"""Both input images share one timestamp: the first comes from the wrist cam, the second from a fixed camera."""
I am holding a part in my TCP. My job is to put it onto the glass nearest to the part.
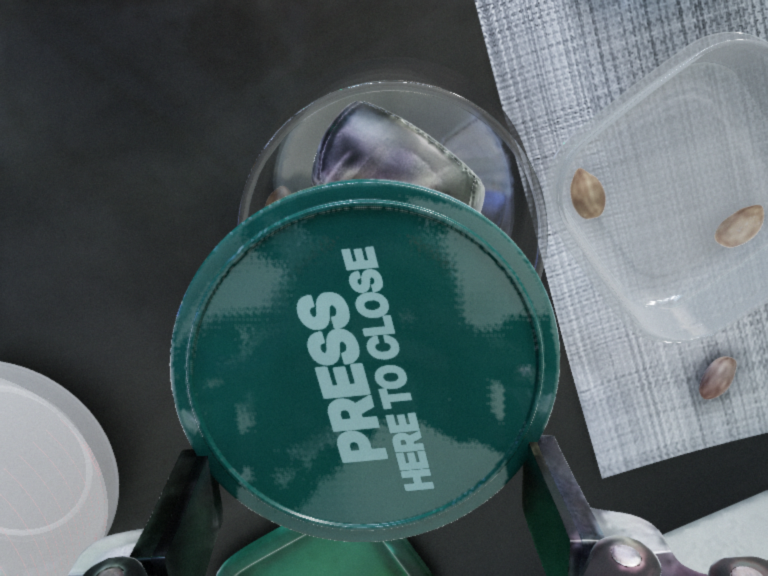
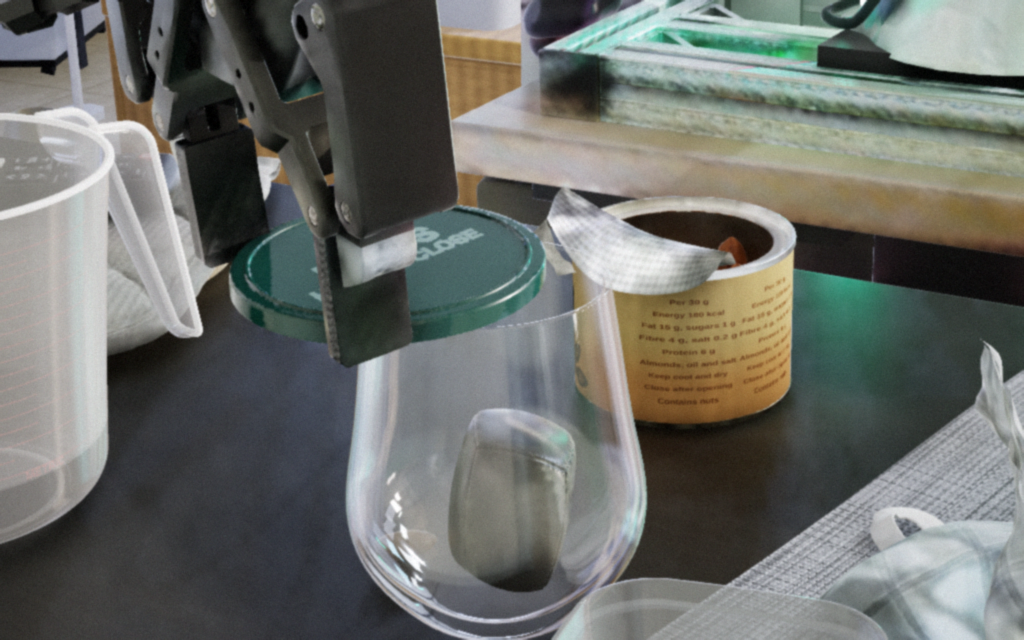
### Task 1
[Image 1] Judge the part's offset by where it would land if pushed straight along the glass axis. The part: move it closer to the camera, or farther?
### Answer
Closer
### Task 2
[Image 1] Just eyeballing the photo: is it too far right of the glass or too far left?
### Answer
It's too far left.
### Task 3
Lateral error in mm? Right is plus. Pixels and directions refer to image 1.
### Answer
-3.6 mm
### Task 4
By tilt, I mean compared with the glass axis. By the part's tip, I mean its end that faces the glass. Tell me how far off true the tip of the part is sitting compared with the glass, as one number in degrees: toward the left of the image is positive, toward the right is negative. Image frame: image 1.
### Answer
2°
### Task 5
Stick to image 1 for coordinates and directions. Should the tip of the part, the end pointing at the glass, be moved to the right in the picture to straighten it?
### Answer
Yes
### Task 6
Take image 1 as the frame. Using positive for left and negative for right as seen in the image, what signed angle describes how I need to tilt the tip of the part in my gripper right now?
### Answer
-2°
